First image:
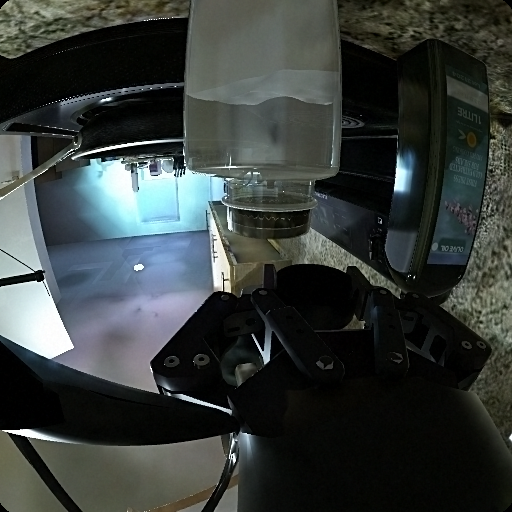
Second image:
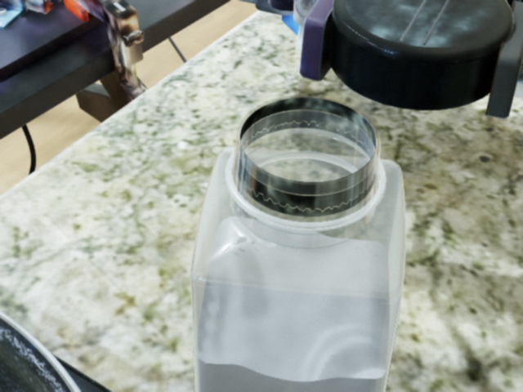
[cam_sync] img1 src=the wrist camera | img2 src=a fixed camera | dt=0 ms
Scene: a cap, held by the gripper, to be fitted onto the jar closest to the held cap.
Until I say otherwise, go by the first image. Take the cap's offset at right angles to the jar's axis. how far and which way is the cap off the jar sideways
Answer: 31.4 mm right

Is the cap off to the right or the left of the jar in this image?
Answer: The right

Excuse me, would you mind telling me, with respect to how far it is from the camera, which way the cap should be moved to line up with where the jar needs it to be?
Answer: Farther from the camera

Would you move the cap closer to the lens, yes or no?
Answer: No

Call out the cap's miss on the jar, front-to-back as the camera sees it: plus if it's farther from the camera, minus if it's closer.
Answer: -7.1 mm
